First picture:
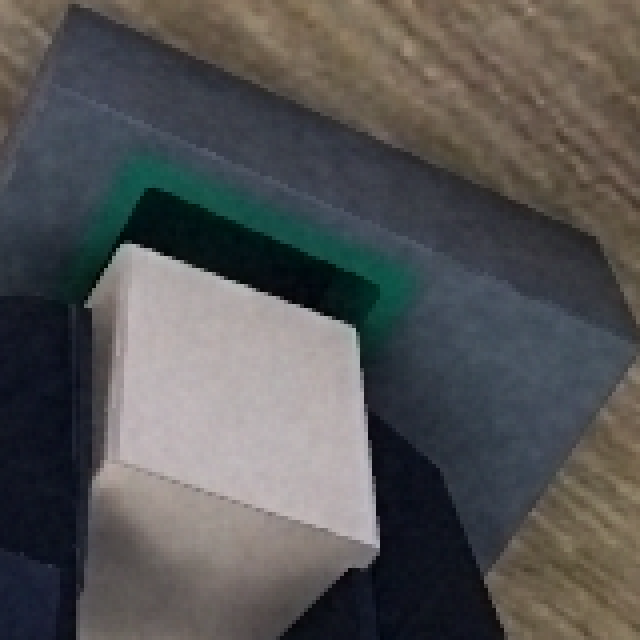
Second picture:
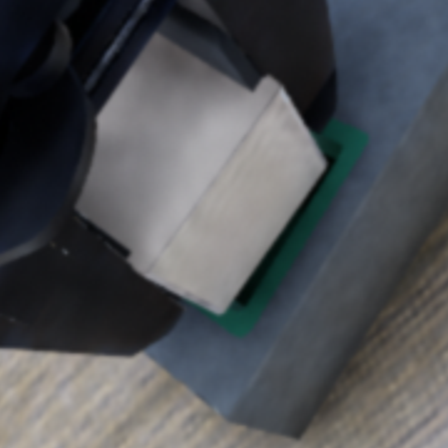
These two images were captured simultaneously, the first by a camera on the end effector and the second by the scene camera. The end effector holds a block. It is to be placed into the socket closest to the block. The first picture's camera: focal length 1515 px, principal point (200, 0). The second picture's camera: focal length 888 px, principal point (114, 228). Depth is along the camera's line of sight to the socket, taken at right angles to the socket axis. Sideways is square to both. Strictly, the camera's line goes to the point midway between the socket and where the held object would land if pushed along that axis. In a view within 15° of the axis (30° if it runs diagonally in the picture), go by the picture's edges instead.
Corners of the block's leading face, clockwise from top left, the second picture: (189, 84), (330, 163), (220, 319), (90, 226)
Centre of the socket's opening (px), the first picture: (210, 335)
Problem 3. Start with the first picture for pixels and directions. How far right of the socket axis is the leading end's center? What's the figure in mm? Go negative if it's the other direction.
-3
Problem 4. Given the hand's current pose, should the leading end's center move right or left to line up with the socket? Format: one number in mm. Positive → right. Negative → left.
3
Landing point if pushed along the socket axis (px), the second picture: (222, 207)
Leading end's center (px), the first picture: (187, 364)
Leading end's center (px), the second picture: (204, 196)
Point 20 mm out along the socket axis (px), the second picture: (160, 151)
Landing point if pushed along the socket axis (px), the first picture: (188, 335)
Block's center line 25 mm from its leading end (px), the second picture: (148, 140)
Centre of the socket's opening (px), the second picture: (225, 192)
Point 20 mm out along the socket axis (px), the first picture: (209, 439)
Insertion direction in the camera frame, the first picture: [0.01, -0.35, 0.94]
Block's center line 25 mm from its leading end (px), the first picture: (184, 547)
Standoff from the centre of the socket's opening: 6 mm
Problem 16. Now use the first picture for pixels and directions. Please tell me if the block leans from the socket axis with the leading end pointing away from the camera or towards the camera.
Towards
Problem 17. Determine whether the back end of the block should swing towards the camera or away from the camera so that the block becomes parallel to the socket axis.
Towards
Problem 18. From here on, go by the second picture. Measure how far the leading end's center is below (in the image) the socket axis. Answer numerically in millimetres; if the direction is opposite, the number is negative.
2
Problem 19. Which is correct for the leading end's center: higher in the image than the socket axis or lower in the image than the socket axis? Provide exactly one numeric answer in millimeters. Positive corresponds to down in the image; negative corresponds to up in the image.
2
